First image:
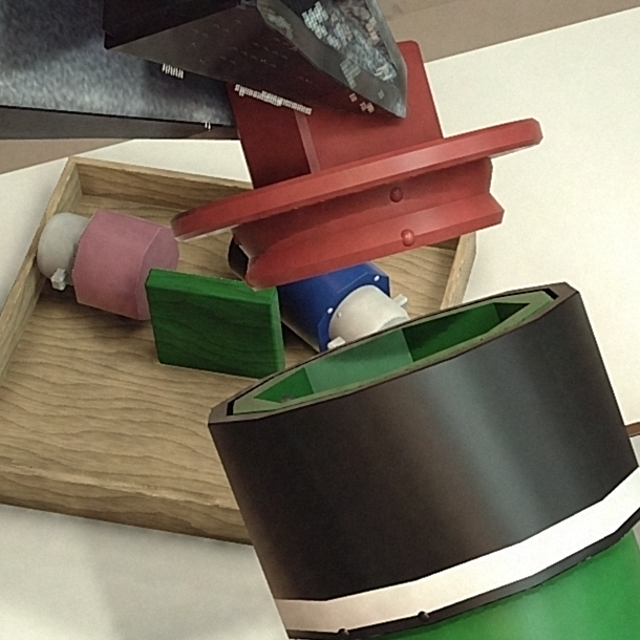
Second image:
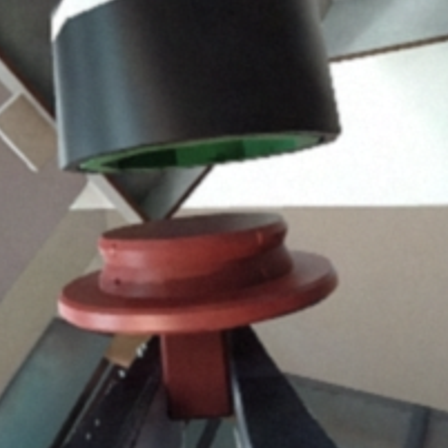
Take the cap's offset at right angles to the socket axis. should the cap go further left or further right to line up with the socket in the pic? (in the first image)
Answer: further left
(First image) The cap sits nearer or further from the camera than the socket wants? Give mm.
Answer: Nearer, 2.3 mm.
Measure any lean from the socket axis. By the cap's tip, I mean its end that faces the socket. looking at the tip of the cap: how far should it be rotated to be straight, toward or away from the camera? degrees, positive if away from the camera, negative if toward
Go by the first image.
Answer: +4°
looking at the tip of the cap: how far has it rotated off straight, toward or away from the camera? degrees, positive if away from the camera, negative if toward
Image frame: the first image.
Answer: -4°
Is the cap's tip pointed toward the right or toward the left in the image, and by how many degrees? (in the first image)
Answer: Toward the left, 4°
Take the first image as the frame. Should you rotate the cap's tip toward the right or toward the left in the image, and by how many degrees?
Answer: Toward the right, 4°
